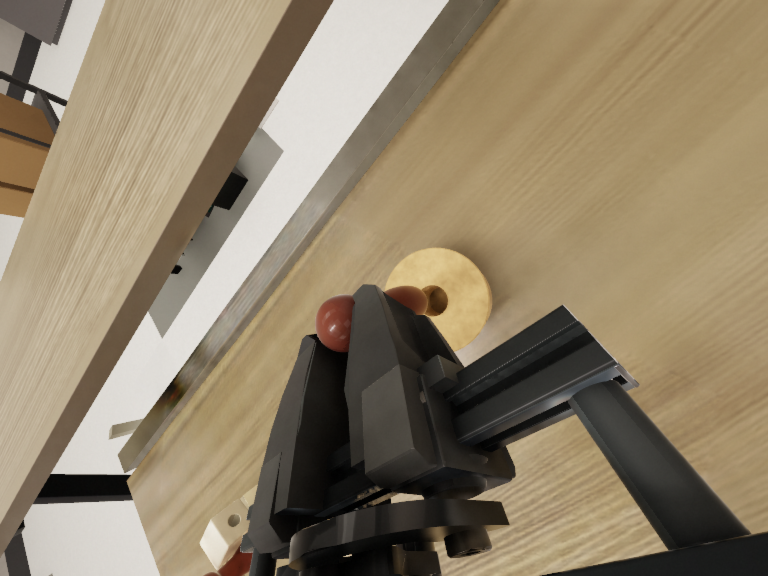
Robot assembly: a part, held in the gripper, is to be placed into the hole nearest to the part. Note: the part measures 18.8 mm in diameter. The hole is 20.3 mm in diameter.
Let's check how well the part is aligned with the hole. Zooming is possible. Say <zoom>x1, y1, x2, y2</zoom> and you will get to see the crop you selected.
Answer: <zoom>370, 240, 470, 340</zoom>
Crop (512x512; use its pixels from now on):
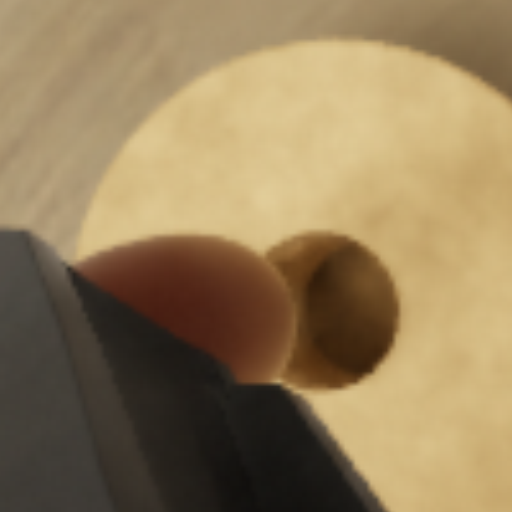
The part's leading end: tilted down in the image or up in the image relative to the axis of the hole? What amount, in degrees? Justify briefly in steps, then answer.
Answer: Leading end at (220, 319)
10 mm back along its center line: (185, 330)
If it were straight, that would be at (189, 321)
The difference has a component of 8.7 px down in the image
At about 10.34 px/mm, that's 8.7 / 10.34 = 0.8 mm
Its tail end leans asin(0.8 / 10) = 5° that way, so its leading end points up in the image
Answer: 5° up
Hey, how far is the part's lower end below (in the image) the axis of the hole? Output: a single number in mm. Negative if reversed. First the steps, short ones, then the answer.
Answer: Leading end at (220, 319), hole at (317, 311)
Gap along the axis ≈ 35.0 mm
Pushed straight in, it lands at (304, 314)
Its miss has a component of 3.3 px down in the image
Scale that way ≈ 7.9 px/mm
Offset = 3.3 / 7.9 = 0.4 mm
Answer: +0.4
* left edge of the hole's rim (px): (240, 311)
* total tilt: 5°
